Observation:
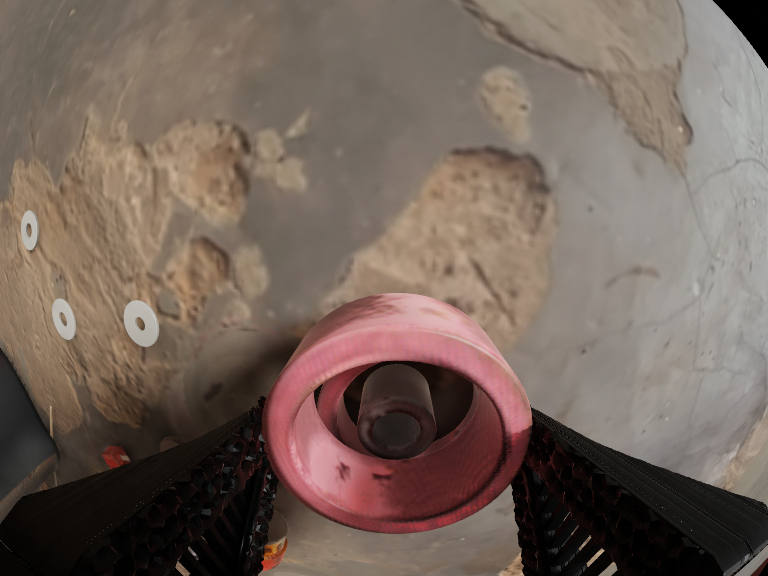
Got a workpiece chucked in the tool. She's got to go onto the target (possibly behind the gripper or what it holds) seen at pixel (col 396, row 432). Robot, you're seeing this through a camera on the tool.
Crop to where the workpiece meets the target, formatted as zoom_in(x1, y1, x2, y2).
zoom_in(230, 190, 570, 530)
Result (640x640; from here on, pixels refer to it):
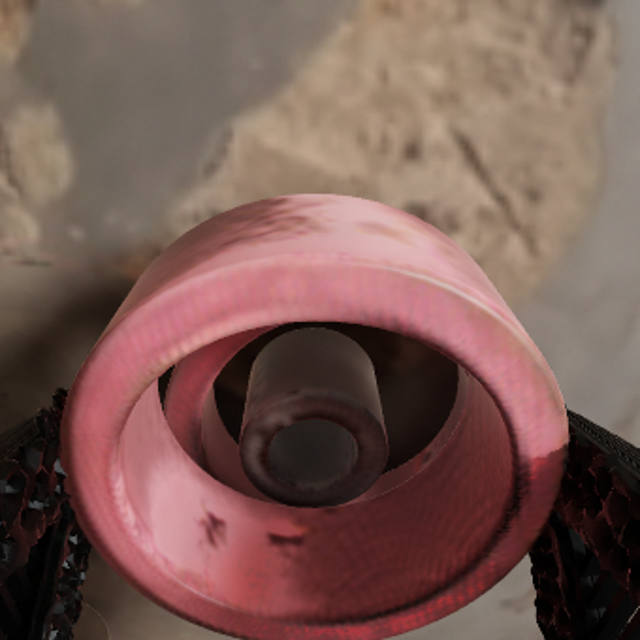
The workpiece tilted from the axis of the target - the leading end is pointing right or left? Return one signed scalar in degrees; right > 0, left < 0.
0
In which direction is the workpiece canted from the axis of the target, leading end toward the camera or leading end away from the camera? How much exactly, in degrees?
0 deg
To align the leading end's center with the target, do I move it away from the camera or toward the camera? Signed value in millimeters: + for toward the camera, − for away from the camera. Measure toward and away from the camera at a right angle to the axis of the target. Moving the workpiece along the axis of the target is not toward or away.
-16.5
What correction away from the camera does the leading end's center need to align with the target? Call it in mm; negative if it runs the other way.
16.5
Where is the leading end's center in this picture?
[313, 390]
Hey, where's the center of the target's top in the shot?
[313, 457]
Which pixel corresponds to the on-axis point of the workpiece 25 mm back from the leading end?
[314, 483]
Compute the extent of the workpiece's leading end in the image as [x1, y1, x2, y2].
[112, 192, 512, 535]
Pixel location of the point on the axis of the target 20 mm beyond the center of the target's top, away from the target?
[314, 529]
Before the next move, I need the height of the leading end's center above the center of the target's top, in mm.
2.6 mm
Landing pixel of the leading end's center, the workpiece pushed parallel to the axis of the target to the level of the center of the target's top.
[313, 383]
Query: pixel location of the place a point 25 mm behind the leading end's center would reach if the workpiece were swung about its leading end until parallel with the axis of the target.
[314, 483]
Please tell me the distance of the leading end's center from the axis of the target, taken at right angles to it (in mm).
16.5 mm
